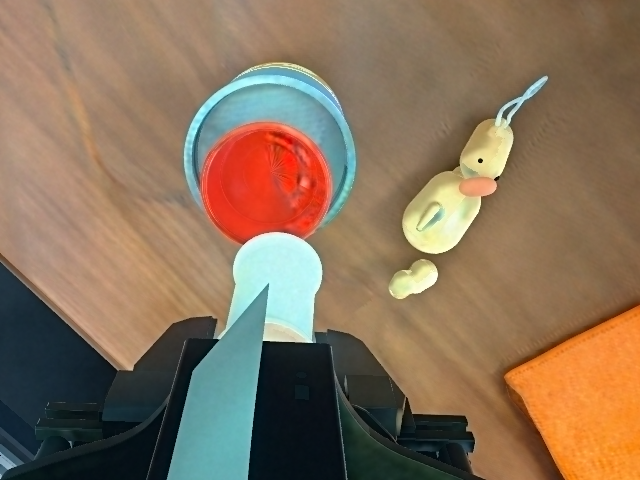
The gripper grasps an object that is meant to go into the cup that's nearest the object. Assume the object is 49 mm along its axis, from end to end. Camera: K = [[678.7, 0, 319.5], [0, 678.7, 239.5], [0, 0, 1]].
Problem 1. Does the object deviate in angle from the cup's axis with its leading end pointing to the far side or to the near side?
Near side
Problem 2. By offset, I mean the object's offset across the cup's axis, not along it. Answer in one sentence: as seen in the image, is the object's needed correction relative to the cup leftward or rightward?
Its needed correction is leftward.
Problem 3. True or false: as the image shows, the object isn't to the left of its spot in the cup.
True
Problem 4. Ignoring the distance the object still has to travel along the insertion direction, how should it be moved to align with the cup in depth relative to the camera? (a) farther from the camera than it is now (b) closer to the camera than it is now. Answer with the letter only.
b
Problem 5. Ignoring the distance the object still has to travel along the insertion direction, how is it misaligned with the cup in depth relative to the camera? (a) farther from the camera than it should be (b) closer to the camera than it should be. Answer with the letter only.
a
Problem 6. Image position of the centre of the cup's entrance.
(266,188)
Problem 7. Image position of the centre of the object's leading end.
(277,270)
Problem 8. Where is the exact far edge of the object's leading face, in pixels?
(270,306)
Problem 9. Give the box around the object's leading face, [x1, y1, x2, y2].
[233, 231, 322, 307]
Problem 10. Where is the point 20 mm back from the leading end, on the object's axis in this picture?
(273,304)
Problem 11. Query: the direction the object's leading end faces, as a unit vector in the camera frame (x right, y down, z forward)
[0.02, -0.48, 0.87]
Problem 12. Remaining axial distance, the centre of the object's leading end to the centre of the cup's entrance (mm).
Can't tell exactly when looking along the axis: probably 20 to 46 mm. A side view would settle it.
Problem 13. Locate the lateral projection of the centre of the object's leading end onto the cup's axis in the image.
(260,209)
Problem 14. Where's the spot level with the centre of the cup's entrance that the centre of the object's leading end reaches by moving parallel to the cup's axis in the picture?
(281,243)
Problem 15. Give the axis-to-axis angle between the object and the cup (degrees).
11
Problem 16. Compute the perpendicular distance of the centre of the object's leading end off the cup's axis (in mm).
21.5
